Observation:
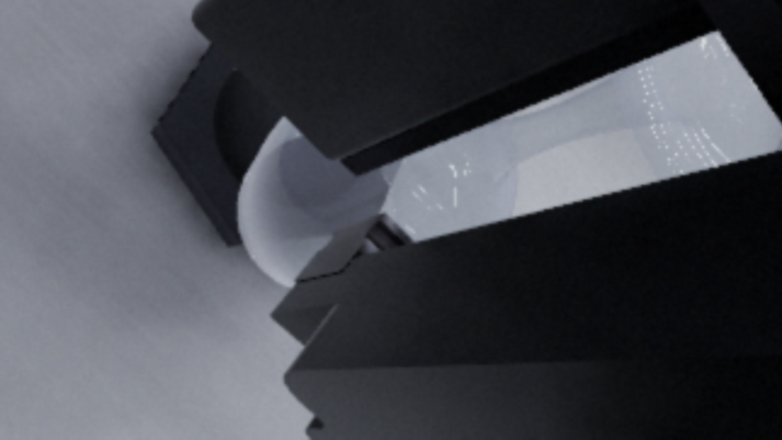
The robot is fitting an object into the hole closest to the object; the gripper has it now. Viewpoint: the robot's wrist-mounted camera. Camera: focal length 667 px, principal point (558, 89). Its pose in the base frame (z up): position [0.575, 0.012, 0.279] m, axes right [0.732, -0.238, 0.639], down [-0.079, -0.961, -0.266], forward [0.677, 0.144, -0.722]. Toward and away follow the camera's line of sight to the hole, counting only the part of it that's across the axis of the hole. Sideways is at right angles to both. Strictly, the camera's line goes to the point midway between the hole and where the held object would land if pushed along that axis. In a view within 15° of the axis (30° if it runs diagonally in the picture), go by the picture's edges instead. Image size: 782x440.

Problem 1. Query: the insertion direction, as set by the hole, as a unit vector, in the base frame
[0.00, 0.00, -1.00]
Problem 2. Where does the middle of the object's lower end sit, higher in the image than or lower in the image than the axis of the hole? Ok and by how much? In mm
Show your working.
Leading end at (322, 208), hole at (304, 124)
Gap along the axis ≈ 4.4 mm
Pushed straight in, it lands at (317, 210)
Its miss has a component of 82.6 px toward the bottom of the picture
Scale that way ≈ 2.52 px/mm
Offset = 82.6 / 2.52 = 32.8 mm
=> lower, 32.8 mm
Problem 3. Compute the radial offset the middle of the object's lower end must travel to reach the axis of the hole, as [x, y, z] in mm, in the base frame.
[1.1, 34.7, 0.0]
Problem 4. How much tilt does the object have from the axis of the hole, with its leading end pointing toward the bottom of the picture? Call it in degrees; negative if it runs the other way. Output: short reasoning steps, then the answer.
Leading end at (322, 208)
50 mm back along its center line: (380, 188)
If it were straight, that would be at (379, 187)
The difference has a component of 1.1 px toward the bottom of the picture
At about 2.98 px/mm, that's 1.1 / 2.98 = 0.4 mm
Its back end leans asin(0.4 / 50) = 0° that way
=> 0
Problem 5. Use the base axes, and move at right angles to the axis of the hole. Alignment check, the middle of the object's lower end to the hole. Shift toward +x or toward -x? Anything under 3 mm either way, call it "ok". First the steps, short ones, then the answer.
Move toward the bottom of the picture ≈ -32.8 mm, along [0.29, -0.96, 0.00]
Move away from the viewer ≈ 11.3 mm, along [0.96, 0.29, 0.00]
x: -32.8 × 0.29 + 11.3 × 0.96 = 1.3 mm
=> ok
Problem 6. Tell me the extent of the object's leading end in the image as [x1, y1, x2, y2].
[236, 130, 395, 292]
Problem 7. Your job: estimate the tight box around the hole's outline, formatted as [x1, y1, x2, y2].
[213, 45, 381, 207]
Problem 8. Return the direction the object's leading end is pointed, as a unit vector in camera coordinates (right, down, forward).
[-0.65, 0.26, 0.72]
